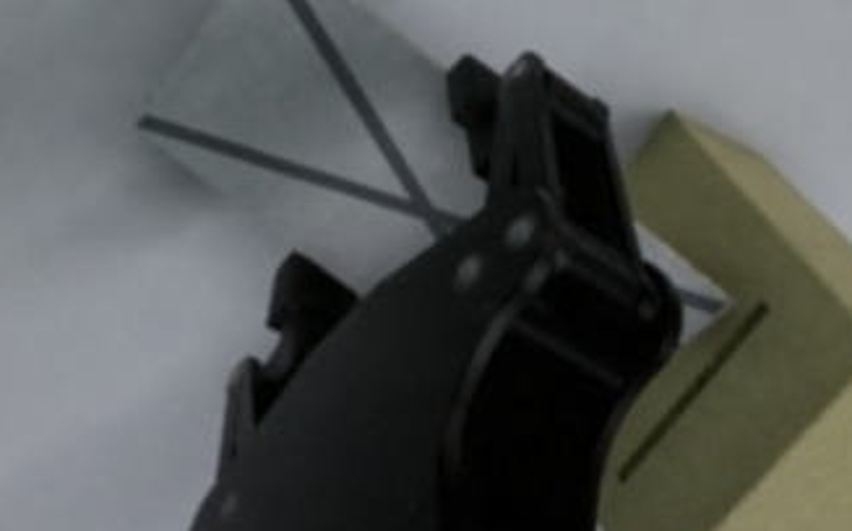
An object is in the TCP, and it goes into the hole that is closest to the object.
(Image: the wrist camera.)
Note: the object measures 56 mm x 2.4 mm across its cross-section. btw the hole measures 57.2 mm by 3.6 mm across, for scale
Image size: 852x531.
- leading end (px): (643, 375)
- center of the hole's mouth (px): (689, 395)
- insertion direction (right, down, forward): [0.86, 0.38, 0.34]
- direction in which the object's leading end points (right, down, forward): [0.78, 0.61, 0.12]
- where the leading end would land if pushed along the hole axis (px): (676, 386)
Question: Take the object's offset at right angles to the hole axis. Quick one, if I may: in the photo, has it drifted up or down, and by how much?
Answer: Up, 1.0 mm
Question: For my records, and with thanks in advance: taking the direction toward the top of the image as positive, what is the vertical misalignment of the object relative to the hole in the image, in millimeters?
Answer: +1.0 mm
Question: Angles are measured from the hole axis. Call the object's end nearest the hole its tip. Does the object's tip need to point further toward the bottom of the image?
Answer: No
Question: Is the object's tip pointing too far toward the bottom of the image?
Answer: Yes
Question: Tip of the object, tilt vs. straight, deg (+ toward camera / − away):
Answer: 9°
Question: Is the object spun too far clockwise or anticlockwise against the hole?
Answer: clockwise
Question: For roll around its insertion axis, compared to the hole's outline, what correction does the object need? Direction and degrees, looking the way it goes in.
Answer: Counterclockwise 5°
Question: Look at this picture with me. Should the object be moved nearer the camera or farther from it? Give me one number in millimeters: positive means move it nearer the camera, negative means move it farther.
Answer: +4.8 mm
